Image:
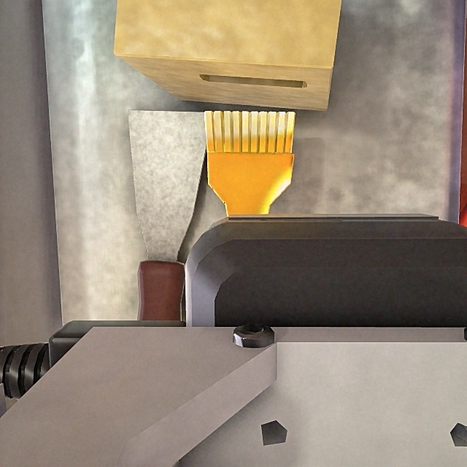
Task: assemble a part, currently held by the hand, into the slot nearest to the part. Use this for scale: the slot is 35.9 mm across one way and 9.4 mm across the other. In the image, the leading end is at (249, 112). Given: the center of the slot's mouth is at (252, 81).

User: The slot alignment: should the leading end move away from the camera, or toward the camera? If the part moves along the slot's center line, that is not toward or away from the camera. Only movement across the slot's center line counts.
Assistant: Toward
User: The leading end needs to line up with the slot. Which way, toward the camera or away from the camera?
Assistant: Toward
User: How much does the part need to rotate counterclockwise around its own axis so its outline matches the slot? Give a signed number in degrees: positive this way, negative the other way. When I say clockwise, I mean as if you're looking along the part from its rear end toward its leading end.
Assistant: 10.5
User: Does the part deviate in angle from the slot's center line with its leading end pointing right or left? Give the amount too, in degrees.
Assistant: Left, 5.7°
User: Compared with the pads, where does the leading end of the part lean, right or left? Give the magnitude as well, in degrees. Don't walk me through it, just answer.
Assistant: Left, 0.1°
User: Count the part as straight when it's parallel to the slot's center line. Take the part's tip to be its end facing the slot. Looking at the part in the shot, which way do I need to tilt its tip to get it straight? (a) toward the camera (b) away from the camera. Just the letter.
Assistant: a
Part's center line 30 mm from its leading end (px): (248, 197)
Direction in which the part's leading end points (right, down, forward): [0.01, -1.00, -0.07]
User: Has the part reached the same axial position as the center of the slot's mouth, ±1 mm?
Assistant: No
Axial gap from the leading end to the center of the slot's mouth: 8.8 mm
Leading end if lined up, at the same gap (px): (249, 108)
